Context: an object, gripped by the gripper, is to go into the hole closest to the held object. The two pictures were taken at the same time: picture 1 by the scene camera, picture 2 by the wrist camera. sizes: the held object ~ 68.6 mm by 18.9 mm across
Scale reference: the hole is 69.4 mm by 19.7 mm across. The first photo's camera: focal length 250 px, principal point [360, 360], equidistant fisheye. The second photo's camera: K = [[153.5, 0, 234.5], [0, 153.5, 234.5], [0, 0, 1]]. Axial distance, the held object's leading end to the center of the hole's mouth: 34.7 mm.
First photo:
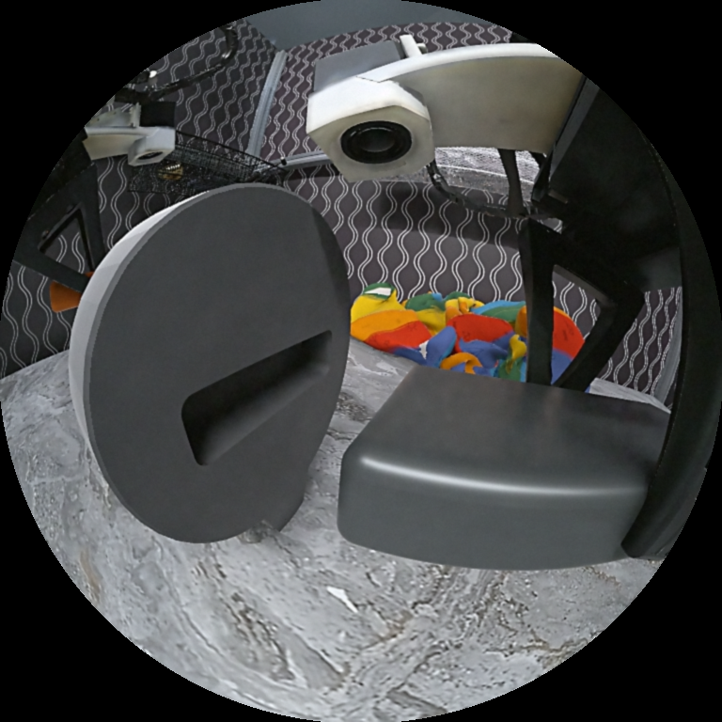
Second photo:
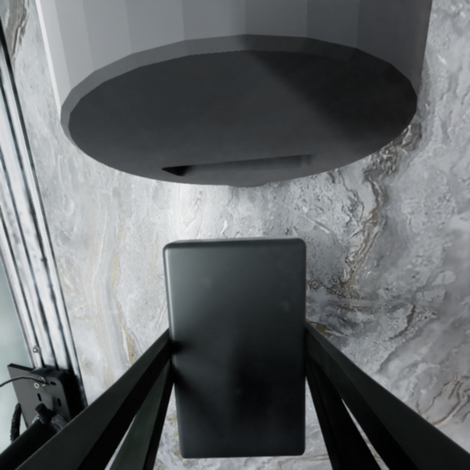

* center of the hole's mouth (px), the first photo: [279, 381]
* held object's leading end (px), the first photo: [388, 418]
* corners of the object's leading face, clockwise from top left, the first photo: [410, 364], [404, 408], [329, 538], [335, 449]
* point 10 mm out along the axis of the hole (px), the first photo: [307, 390]
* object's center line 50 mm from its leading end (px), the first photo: [569, 445]
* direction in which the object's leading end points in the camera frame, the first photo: [-0.94, -0.15, 0.30]
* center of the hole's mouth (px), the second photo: [236, 167]
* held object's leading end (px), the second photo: [234, 239]
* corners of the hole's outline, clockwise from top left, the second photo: [157, 168], [323, 152], [308, 166], [180, 176]
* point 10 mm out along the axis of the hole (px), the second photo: [236, 189]
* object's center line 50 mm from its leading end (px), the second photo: [237, 329]
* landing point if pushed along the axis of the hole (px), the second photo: [231, 167]
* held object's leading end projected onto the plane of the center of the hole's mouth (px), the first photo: [275, 383]

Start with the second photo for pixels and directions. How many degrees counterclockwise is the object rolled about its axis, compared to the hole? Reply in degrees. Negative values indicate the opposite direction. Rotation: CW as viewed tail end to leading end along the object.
-10

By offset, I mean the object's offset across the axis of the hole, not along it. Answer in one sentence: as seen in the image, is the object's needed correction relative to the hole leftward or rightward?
Its needed correction is rightward.

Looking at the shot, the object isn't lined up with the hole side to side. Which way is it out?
Left

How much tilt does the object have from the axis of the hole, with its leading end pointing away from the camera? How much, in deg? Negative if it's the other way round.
4

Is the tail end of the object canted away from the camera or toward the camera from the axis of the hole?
toward

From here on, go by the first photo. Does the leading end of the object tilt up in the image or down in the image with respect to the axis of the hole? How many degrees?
down, 4°

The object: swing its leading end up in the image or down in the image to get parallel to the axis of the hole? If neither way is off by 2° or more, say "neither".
up
